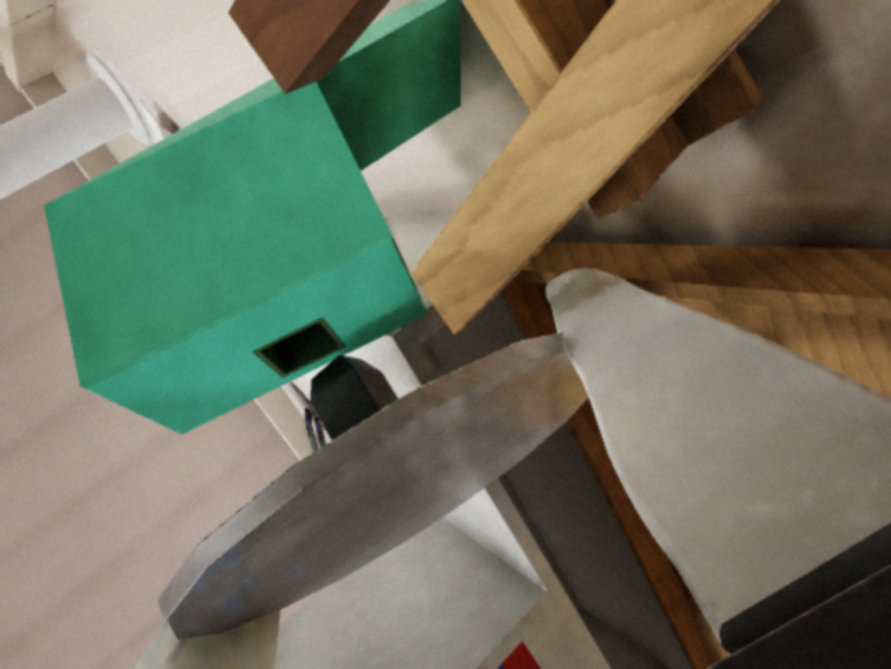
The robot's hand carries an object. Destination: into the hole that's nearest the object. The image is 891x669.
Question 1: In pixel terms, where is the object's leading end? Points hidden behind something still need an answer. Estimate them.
[335, 368]

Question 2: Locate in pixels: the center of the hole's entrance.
[301, 349]

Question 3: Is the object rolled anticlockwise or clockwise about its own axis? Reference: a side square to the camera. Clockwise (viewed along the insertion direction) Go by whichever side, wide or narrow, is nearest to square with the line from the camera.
anticlockwise

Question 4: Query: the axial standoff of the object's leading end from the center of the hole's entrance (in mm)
3

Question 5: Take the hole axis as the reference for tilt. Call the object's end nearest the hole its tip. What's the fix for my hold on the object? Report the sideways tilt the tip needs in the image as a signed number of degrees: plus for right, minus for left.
8°

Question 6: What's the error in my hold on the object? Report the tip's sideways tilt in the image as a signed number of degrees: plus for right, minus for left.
-8°

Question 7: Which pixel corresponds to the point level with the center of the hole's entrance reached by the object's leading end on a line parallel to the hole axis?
[329, 353]

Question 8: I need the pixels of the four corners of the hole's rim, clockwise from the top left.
[259, 351], [319, 321], [340, 346], [285, 373]

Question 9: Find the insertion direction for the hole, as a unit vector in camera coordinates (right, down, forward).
[-0.41, -0.81, 0.43]

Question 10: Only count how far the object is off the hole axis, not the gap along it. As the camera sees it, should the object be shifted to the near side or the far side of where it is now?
the near side

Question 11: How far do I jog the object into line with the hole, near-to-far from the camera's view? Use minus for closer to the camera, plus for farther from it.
-5 mm

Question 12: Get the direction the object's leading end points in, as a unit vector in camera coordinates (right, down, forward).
[-0.53, -0.77, 0.35]

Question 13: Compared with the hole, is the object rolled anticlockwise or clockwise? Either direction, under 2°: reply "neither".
anticlockwise

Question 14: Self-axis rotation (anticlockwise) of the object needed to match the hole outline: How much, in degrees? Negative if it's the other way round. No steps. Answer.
-19
